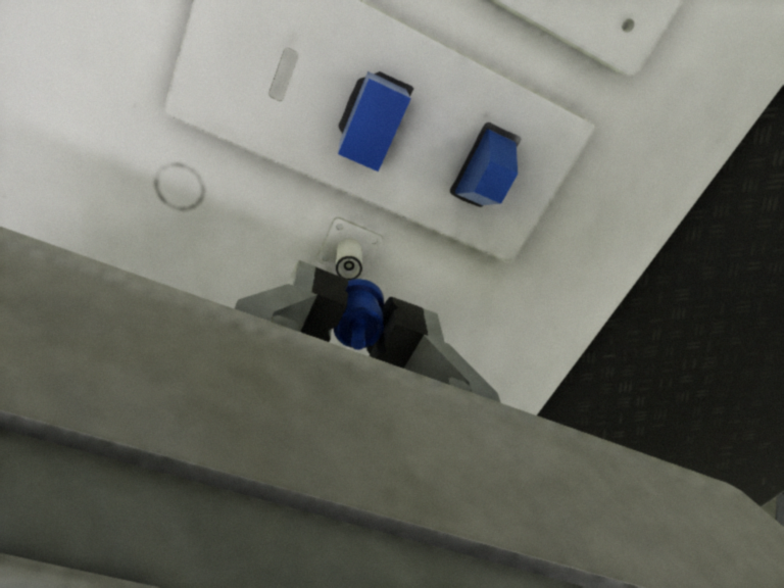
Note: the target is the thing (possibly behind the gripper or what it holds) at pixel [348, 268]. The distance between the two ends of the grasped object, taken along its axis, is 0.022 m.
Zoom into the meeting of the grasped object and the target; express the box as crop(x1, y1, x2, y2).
crop(280, 240, 420, 380)
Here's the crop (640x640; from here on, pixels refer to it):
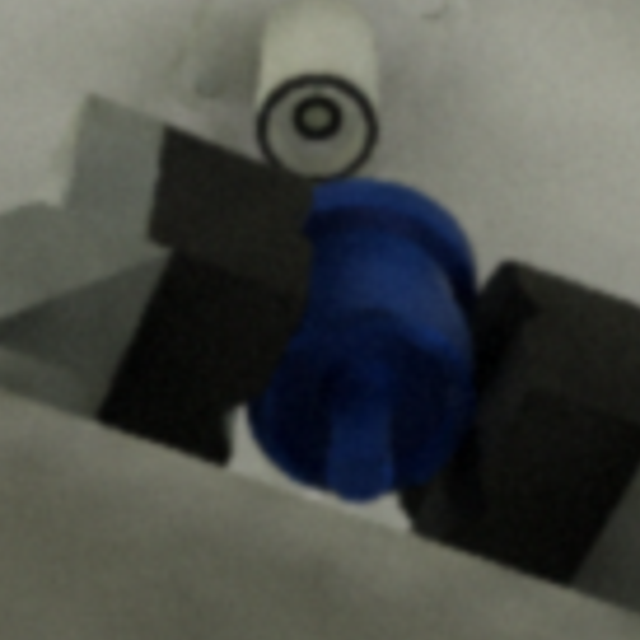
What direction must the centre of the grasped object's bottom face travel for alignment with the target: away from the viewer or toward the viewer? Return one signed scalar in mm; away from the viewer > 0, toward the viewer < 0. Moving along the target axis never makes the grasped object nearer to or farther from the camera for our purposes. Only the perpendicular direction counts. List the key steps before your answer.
Leading end at x=362, y=275, target at x=317, y=132
Gap along the axis ≈ 16.4 mm
Pushed straight on, it lands at x=361, y=160
Its miss has a component of 28.1 px away from the viewer
Scale that way ≈ 13.05 px/mm
Offset = 28.1 / 13.05 = 2.2 mm
Answer: -2.2
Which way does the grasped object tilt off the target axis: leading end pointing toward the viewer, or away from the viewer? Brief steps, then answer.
If it were straight, the grasped object would be seen about 29° from end-on
It's seen about 31° from end-on
Its tail end leans 31 - 29 = 2° away from the viewer, so its leading end points toward the viewer
Answer: toward
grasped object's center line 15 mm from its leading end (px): x=360, y=408
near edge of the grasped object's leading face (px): x=364, y=174
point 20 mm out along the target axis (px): x=312, y=272
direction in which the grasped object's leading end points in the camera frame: [-0.04, -0.51, 0.86]
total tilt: 2 degrees
